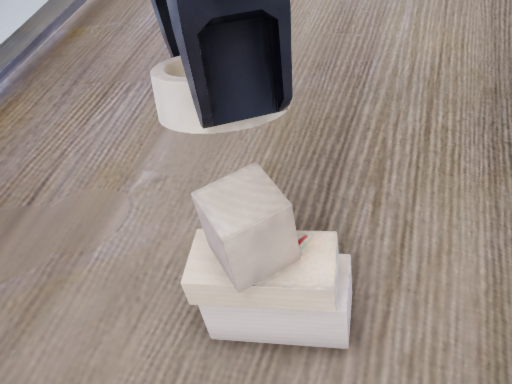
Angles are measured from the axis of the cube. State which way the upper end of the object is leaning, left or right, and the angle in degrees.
Right, 6.4 degrees
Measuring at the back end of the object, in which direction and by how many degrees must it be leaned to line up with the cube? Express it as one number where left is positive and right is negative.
+6.4°
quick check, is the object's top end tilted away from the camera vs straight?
yes
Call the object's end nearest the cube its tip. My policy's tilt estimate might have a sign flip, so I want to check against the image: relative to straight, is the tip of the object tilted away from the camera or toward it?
The tip is tilted toward the camera.
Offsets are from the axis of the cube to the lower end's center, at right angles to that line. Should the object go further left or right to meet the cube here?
left
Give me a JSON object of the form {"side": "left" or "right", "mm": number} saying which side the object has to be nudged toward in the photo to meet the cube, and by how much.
{"side": "left", "mm": 2.1}
